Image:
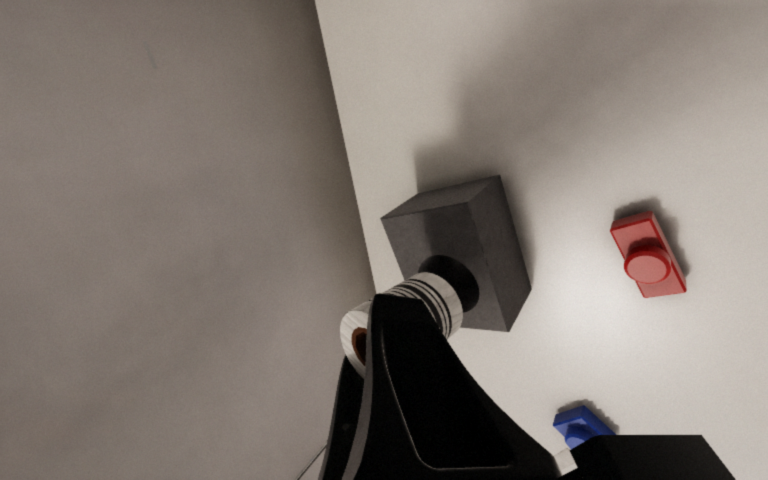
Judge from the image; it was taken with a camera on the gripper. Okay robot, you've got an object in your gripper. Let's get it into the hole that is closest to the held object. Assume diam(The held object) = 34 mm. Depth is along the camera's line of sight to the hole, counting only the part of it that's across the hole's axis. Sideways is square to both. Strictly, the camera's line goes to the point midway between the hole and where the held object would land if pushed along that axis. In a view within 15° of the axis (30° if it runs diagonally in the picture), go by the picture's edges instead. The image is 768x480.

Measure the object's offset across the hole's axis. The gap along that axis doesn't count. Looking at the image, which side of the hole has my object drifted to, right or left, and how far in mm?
Right, 1.0 mm
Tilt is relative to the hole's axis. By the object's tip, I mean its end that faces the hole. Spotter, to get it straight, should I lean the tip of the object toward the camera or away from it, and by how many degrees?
Toward the camera, 5°
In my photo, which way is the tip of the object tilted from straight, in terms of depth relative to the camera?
Away from the camera
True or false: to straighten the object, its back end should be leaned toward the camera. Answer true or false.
false
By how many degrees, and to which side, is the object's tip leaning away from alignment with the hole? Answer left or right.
10 degrees, right
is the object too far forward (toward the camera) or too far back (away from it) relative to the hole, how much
too far forward, 9.7 mm
